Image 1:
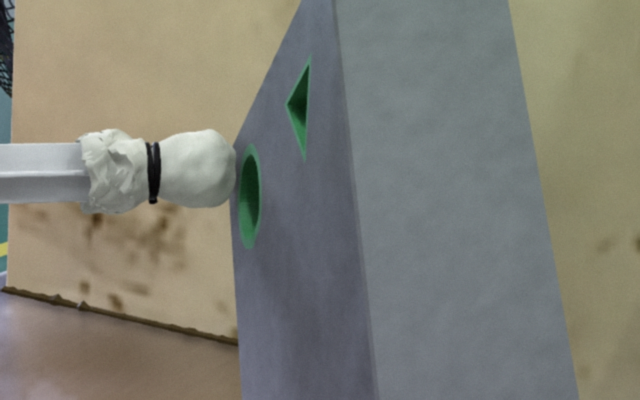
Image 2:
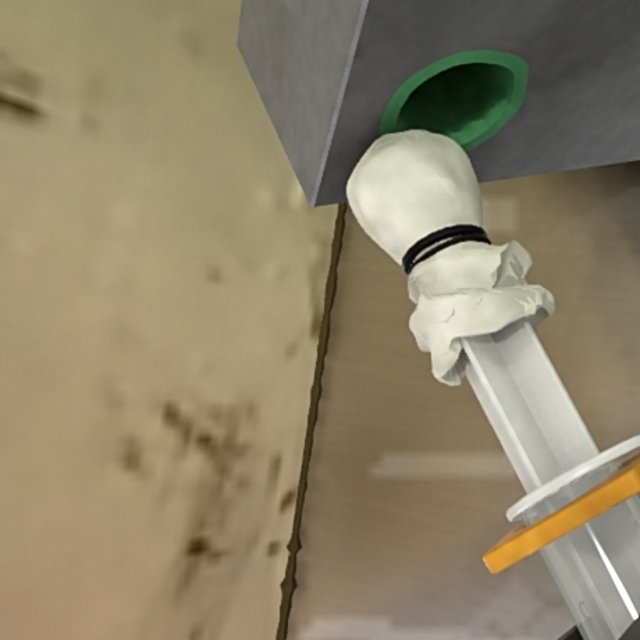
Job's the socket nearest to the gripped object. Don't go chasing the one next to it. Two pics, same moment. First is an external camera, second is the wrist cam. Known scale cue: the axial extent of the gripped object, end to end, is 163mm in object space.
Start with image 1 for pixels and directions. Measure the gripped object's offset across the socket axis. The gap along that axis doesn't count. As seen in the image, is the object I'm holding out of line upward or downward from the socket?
upward

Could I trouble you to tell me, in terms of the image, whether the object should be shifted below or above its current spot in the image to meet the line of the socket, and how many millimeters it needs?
Below, 6.6 mm

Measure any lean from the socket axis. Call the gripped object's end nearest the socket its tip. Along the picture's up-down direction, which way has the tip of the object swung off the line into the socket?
Upward

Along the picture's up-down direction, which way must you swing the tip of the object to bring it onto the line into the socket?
Downward

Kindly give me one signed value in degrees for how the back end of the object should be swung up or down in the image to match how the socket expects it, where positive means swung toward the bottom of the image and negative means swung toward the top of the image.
-3°

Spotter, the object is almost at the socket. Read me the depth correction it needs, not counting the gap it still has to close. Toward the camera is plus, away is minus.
+9.8 mm

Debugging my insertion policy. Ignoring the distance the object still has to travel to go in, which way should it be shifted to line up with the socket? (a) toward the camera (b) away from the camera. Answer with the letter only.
a

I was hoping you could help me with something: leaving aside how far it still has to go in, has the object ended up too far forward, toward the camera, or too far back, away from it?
back
